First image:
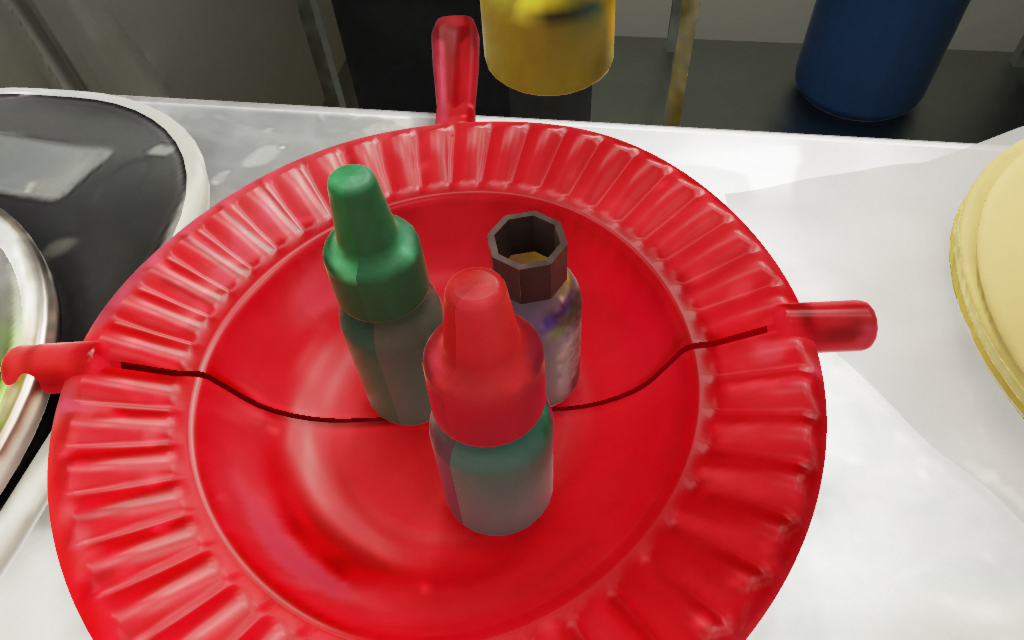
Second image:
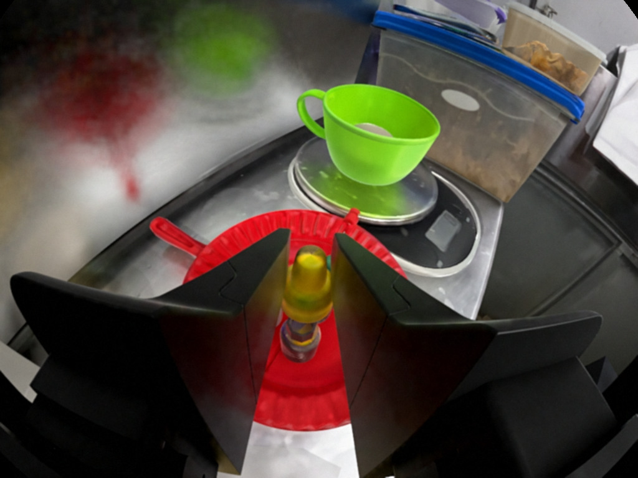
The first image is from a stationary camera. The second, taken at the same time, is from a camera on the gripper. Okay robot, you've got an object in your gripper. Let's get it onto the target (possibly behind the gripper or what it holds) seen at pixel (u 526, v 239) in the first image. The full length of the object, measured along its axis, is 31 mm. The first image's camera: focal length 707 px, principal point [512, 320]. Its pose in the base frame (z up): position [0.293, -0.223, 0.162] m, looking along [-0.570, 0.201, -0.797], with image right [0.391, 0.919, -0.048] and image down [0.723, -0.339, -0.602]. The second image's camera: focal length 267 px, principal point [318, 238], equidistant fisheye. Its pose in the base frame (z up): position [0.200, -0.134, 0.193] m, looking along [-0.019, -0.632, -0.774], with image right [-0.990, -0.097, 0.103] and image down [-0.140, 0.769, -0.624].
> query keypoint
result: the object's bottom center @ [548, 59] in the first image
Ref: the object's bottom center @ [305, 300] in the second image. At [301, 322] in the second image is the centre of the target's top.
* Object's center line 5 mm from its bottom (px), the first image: [548, 30]
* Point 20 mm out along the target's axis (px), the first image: [523, 162]
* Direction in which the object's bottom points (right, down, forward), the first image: [0.05, 0.60, 0.80]
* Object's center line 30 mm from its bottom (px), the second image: [311, 257]
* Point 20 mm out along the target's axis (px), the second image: [303, 307]
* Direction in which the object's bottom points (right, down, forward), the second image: [-0.10, 0.63, 0.77]
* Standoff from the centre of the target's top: 0.0391 m
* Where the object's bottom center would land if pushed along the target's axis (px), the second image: [301, 331]
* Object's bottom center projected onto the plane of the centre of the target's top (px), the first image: [550, 229]
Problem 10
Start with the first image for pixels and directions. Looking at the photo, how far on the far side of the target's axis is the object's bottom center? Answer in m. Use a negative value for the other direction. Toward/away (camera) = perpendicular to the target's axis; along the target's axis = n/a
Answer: 0.0025
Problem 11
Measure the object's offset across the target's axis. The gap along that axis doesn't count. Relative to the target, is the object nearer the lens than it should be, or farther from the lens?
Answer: Farther
